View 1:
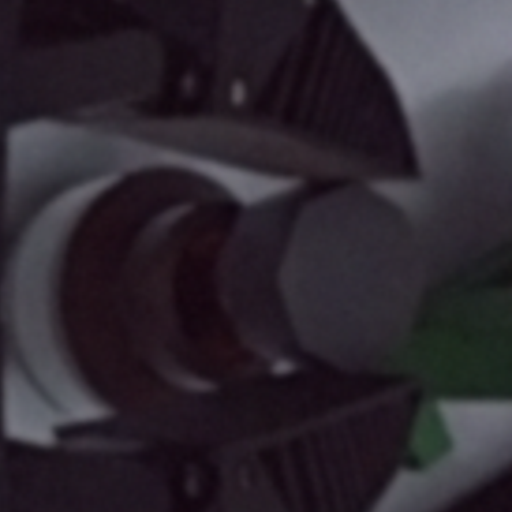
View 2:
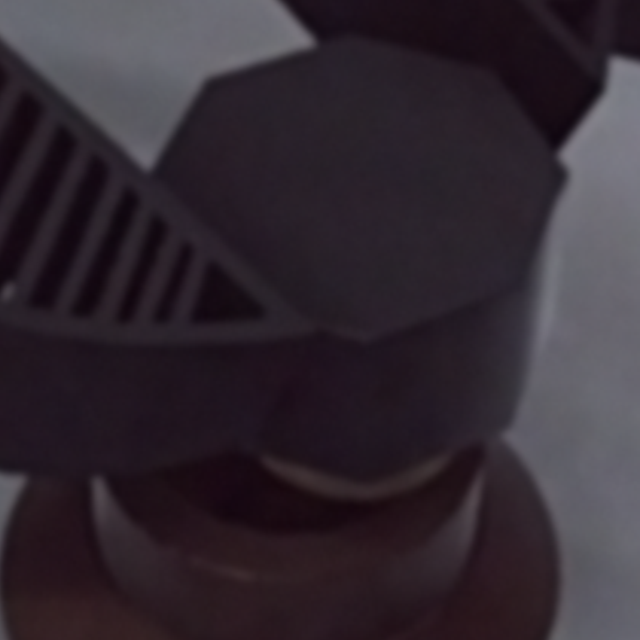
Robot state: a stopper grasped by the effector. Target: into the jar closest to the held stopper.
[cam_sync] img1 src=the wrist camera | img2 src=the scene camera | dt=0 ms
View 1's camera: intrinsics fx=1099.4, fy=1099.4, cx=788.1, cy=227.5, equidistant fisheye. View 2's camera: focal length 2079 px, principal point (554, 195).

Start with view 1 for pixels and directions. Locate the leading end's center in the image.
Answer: (258, 276)

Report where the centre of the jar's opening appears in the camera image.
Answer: (229, 293)

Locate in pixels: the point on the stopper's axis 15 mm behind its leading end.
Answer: (306, 276)

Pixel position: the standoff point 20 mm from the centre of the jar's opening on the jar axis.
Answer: (292, 286)

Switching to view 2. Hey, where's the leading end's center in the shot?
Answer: (357, 408)

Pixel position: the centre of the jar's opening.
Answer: (291, 417)

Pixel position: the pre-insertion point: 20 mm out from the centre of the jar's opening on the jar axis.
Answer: (299, 256)

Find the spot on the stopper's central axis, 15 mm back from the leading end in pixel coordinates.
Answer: (357, 295)

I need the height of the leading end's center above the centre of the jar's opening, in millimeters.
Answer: 2.6

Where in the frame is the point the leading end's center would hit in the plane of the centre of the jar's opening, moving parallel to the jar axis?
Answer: (355, 428)

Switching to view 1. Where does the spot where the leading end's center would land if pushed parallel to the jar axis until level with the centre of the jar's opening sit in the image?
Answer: (250, 277)

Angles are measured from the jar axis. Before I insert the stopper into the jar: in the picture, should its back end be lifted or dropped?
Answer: Lifted

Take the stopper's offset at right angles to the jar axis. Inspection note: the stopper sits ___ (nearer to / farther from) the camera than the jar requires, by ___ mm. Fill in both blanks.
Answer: Farther from, 5.1 mm

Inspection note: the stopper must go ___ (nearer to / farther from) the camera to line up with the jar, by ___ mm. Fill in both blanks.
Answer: Nearer to, 5.1 mm

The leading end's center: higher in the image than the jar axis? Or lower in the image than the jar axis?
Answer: Higher

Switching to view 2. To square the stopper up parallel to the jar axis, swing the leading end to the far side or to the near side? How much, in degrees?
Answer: 2.9 degrees to the near side

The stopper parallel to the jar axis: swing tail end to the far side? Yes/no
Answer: Yes

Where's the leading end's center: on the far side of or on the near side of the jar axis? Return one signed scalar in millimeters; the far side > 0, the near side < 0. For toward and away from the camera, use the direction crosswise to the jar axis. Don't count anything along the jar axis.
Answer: -0.8
